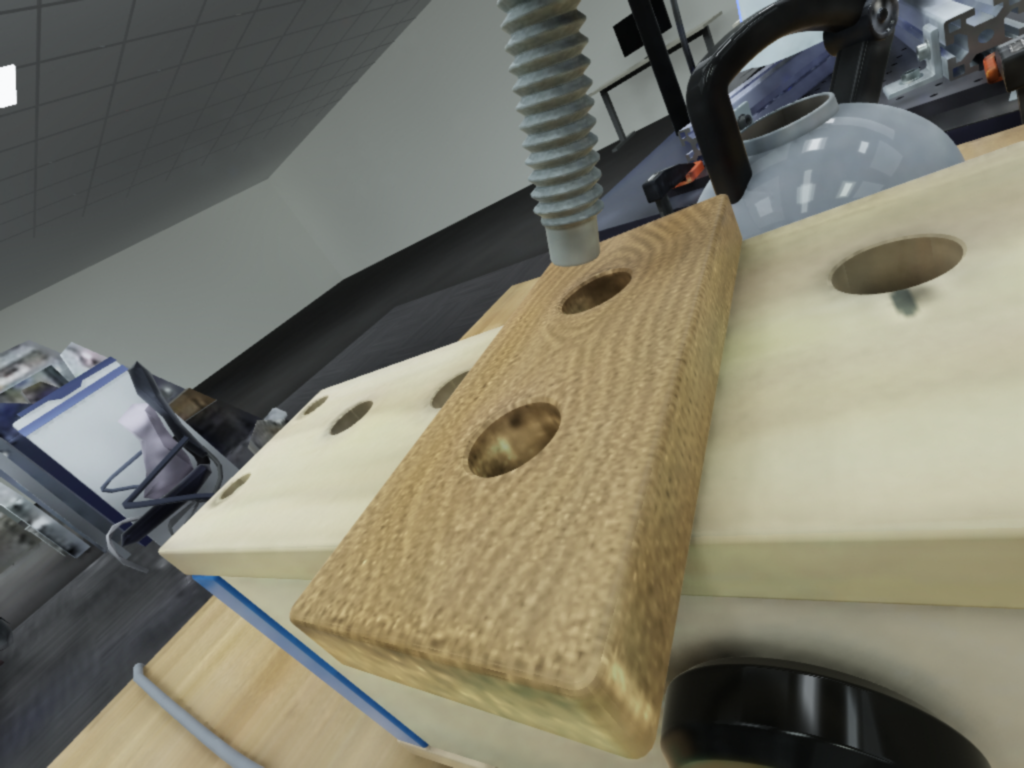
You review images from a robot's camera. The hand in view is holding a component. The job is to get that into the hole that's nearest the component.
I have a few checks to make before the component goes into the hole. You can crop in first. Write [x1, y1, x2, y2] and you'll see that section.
[330, 0, 710, 380]
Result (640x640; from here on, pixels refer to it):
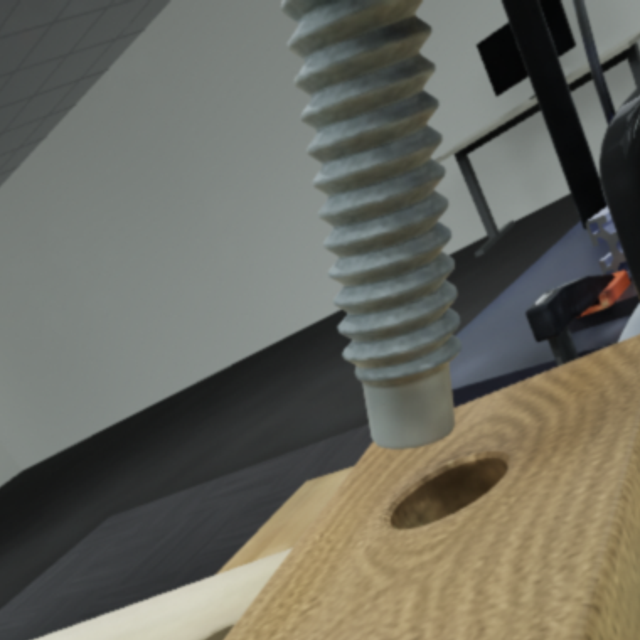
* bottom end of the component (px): x=413, y=435
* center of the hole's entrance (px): x=445, y=489
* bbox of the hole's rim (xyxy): [388, 454, 505, 527]
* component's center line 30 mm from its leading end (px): x=365, y=79
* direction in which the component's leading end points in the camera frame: [0.20, 0.81, 0.54]
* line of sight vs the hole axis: 70.3°
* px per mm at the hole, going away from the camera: 3.3
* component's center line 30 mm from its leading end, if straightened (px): x=258, y=129
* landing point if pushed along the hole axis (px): x=442, y=490
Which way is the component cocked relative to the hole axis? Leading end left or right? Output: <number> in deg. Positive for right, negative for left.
-17.9
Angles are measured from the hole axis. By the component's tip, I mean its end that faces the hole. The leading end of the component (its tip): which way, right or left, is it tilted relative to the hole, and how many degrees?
Left, 17.9°
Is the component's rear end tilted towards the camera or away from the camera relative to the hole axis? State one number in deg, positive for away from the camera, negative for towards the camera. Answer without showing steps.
-5.7
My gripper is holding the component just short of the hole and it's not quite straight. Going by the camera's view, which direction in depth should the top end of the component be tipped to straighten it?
Away from the camera
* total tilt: 18.8°
